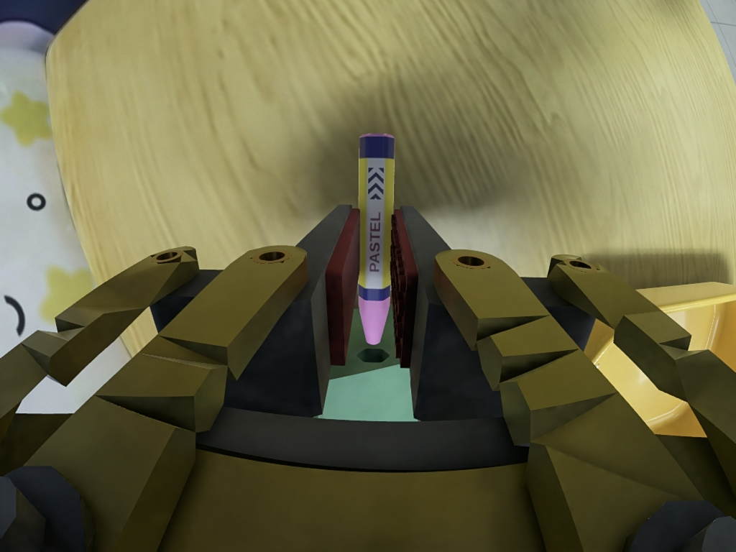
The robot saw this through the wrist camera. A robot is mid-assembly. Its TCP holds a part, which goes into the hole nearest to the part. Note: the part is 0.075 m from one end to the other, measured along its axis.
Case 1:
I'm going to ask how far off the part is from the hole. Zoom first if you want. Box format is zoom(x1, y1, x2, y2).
zoom(280, 210, 450, 380)
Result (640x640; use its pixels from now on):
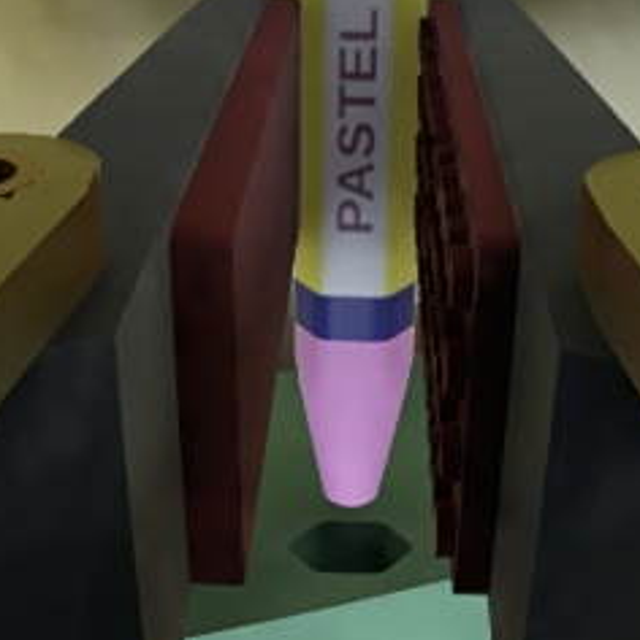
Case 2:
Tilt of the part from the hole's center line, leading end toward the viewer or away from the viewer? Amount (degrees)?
4° away
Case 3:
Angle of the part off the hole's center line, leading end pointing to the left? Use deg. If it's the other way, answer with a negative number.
1
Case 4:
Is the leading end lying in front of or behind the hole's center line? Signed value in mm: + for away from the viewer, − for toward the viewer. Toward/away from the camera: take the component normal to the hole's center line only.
3.1
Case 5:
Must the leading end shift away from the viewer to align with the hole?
no
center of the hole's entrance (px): (350,546)
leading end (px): (350,497)
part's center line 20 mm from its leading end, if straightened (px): (351,310)
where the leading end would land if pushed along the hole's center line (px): (350,532)
